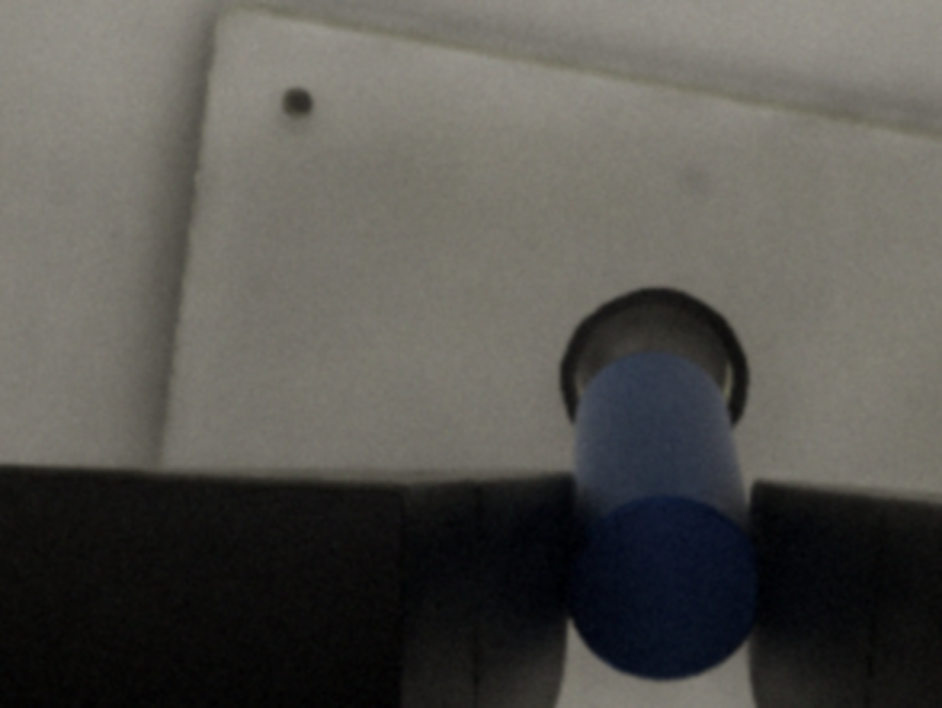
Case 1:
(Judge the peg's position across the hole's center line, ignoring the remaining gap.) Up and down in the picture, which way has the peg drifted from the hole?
Up
